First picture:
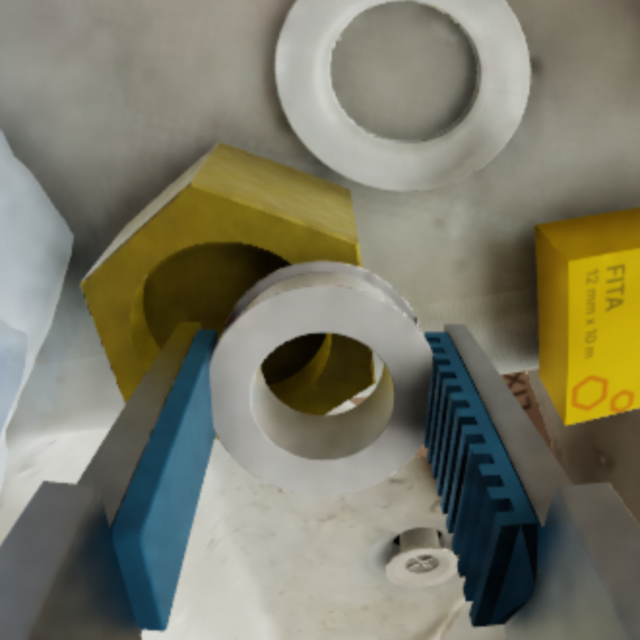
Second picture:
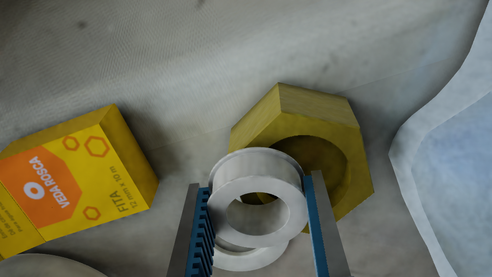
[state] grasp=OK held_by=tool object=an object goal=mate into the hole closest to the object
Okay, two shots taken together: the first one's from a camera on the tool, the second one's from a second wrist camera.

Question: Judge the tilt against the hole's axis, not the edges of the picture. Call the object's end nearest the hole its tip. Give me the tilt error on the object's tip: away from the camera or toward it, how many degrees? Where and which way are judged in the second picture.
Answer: Toward the camera, 11°
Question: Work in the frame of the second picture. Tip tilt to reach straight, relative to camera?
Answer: 11° away from the camera.
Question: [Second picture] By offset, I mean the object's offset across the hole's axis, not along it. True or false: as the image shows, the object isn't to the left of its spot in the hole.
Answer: False
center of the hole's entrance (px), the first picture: (228, 336)
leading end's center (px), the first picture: (322, 360)
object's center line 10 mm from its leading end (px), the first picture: (322, 384)
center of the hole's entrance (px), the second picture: (301, 178)
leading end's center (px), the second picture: (256, 184)
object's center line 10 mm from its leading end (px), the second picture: (257, 203)
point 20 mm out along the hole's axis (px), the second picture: (306, 209)
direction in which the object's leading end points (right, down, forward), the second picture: [0.00, -0.61, 0.79]
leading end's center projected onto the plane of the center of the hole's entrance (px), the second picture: (256, 178)
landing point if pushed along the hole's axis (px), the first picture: (322, 348)
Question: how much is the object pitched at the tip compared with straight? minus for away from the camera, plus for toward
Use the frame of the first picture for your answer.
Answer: -11°
